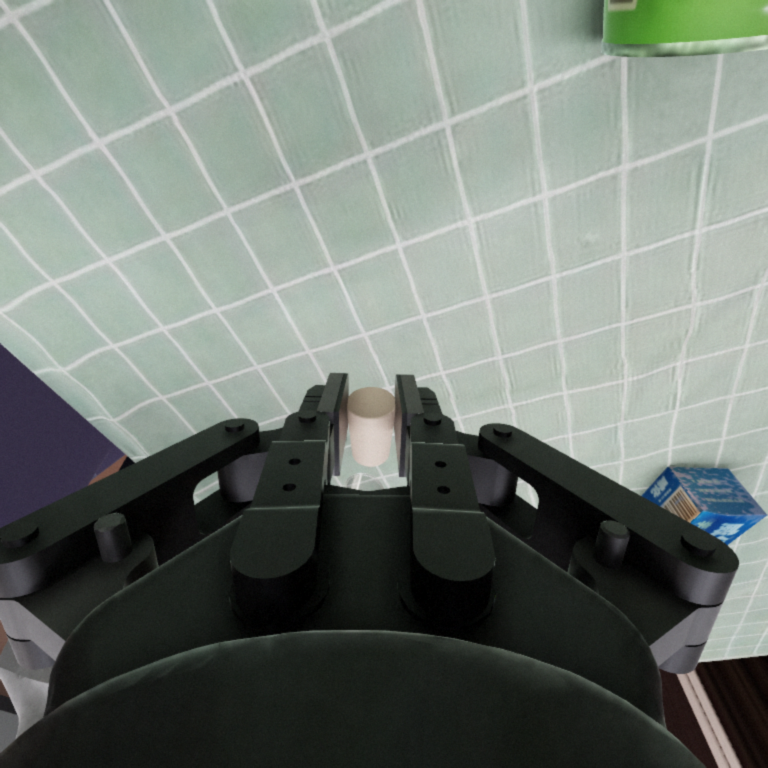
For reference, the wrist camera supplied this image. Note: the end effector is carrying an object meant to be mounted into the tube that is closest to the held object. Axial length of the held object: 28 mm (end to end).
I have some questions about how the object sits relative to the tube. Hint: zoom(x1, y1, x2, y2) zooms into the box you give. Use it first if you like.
zoom(270, 380, 460, 570)
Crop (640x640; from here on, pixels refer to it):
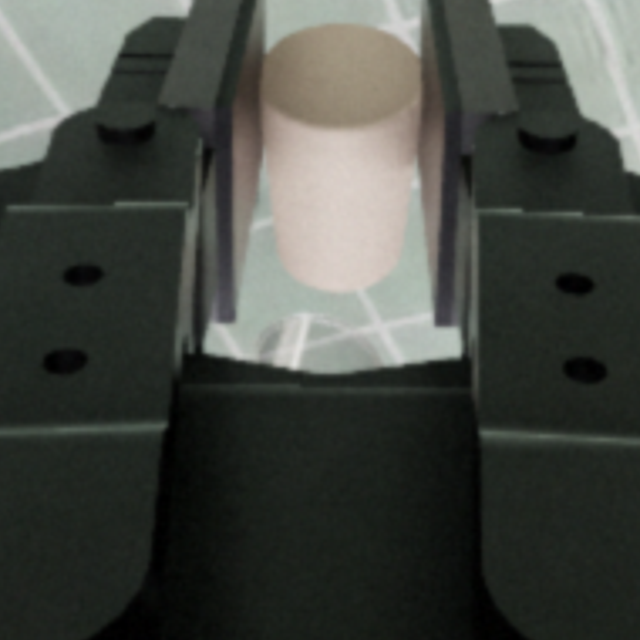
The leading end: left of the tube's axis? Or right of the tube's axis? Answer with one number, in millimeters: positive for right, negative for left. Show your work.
Leading end at (339, 246), tube at (317, 371)
Gap along the axis ≈ 25.9 mm
Pushed straight in, it lands at (301, 368)
Its miss has a component of 16.3 px left
Scale that way ≈ 7.45 px/mm
Offset = 16.3 / 7.45 = 2.2 mm
=> -2.2
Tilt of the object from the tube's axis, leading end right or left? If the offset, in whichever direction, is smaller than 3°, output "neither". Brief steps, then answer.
Leading end at (339, 246)
20 mm back along its center line: (341, 125)
If it were straight, that would be at (374, 135)
The difference has a component of 35.0 px left
At about 8.77 px/mm, that's 35.0 / 8.77 = 4.0 mm
Its back end leans asin(4.0 / 20) = 12° that way, so its leading end points right
=> right
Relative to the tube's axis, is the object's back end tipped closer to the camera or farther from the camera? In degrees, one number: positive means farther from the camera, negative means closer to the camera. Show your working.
If it were straight, the object would be seen about 41° from end-on
It's seen about 43° from end-on
Its back end leans 43 - 41 = 2° farther from the camera, so its leading end points closer to the camera
=> 2
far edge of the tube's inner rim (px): (332, 322)
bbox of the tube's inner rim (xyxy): [254, 318, 379, 428]
